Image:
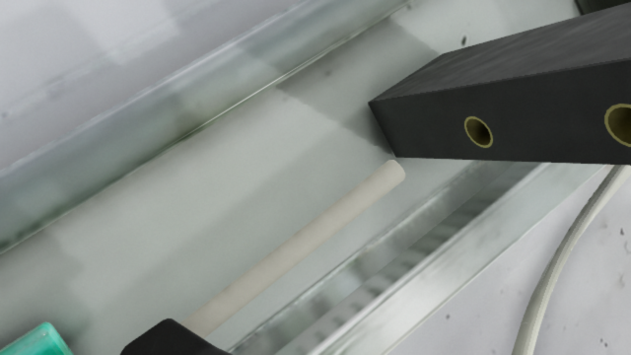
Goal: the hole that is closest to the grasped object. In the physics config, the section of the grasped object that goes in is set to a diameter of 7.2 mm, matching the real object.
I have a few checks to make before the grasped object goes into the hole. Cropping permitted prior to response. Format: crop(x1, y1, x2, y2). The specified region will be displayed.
crop(290, 30, 520, 260)
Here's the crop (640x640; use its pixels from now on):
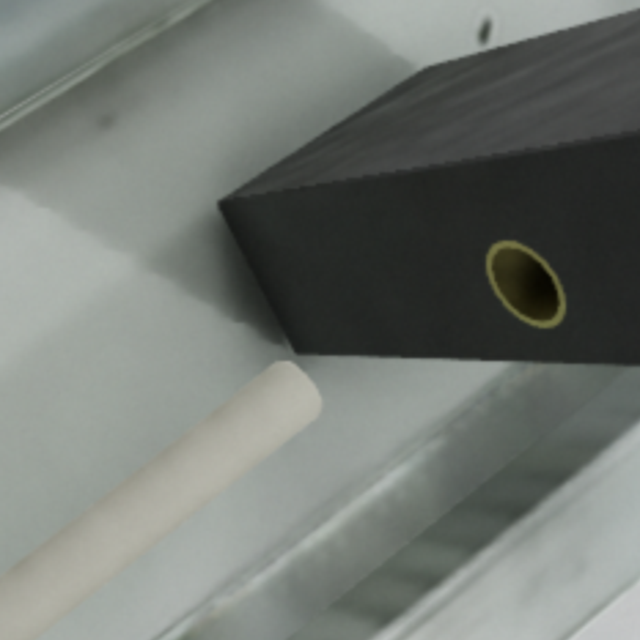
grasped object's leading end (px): (301, 385)
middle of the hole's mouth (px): (525, 284)
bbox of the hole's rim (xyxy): [491, 247, 559, 321]
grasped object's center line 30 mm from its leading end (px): (78, 559)
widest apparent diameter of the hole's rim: 86 px
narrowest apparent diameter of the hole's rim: 50 px
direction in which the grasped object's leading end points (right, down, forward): [0.78, -0.59, 0.21]
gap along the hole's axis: 29.7 mm
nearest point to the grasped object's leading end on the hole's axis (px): (327, 429)
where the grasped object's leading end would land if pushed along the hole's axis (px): (501, 242)
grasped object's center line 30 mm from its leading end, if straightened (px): (75, 546)
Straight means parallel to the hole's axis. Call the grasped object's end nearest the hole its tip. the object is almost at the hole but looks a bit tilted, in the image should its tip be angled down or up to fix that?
its tip should be angled down.
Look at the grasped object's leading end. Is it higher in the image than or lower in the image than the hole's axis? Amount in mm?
higher, 5.3 mm
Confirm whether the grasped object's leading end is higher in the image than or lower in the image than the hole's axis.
higher
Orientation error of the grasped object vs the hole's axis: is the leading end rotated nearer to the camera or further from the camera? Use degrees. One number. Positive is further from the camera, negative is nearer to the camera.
-5.2
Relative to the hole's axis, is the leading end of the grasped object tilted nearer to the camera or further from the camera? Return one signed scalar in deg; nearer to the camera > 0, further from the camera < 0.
5.2
